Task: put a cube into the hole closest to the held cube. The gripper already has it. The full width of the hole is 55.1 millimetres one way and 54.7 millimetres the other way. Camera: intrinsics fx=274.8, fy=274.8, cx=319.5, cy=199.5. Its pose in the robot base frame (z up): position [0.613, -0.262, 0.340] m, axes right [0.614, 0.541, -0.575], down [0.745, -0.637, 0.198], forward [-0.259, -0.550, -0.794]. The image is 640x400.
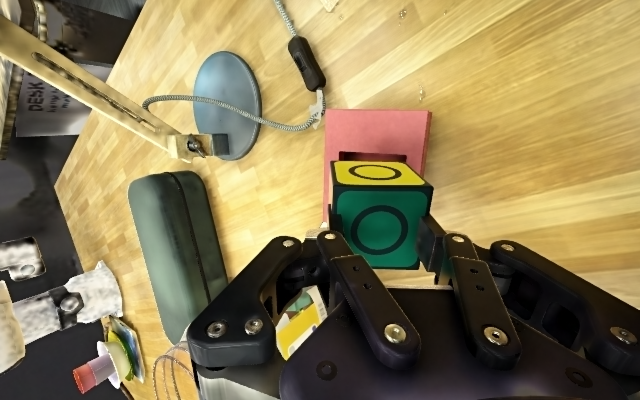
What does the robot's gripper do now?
Tilt the cube's tail end 17° left and 6° up in the image, pivoting on its leading end. Move the cube 0.0008 m left and 0.0011 m up in the image. Then push it straight in.

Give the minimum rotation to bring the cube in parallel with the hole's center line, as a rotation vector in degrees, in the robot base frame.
[7, -17, 1]

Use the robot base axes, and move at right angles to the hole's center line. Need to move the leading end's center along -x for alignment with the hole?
Yes

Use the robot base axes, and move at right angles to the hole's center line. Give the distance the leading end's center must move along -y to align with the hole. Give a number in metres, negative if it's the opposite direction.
-0.0004

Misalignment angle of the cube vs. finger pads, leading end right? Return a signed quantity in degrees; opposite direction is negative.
0

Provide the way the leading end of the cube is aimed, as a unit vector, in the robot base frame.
[-0.51, -0.27, -0.81]

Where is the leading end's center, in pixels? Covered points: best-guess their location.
[364, 195]

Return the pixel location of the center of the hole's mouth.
[369, 185]

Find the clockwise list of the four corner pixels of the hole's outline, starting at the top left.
[338, 151], [407, 154], [400, 220], [336, 212]

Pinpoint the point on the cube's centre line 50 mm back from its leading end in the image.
[377, 227]

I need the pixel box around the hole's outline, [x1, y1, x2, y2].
[336, 151, 407, 220]

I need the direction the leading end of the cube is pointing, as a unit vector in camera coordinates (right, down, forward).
[0.01, -0.37, 0.93]

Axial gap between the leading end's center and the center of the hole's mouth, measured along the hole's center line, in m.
Can't tell exactly when looking along the axis: about 0.0210 to 0.0450 m. A look from the side would help.

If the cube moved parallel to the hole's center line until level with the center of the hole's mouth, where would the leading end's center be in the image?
[370, 187]

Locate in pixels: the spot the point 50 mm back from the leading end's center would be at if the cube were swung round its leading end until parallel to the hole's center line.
[351, 217]

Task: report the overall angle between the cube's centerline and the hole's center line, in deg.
18°
